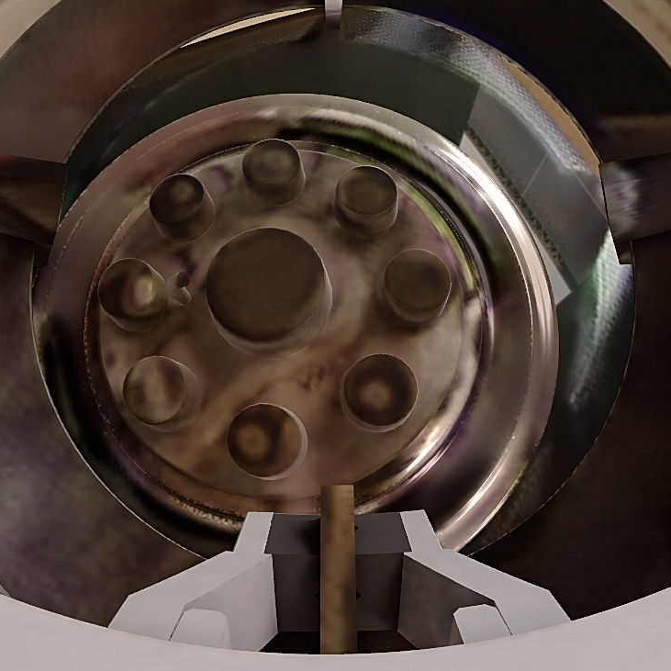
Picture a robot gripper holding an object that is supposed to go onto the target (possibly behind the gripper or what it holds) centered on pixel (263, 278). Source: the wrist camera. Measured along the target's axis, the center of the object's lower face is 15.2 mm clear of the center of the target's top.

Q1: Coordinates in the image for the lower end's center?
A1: (333, 258)
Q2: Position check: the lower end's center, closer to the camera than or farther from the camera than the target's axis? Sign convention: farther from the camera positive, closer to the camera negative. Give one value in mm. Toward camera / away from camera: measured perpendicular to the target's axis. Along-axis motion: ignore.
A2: -5.0
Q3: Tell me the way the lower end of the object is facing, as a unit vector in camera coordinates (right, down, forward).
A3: [-0.01, 0.34, 0.94]
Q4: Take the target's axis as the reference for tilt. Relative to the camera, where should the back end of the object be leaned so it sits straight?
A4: Away from the camera
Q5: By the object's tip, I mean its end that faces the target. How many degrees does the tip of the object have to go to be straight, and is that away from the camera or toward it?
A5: 6.2°, toward the camera
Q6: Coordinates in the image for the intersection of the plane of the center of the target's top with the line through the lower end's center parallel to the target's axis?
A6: (334, 278)
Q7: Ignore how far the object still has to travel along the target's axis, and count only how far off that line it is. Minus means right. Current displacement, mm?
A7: -23.2 mm
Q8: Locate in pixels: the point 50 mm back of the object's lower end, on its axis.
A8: (335, 175)
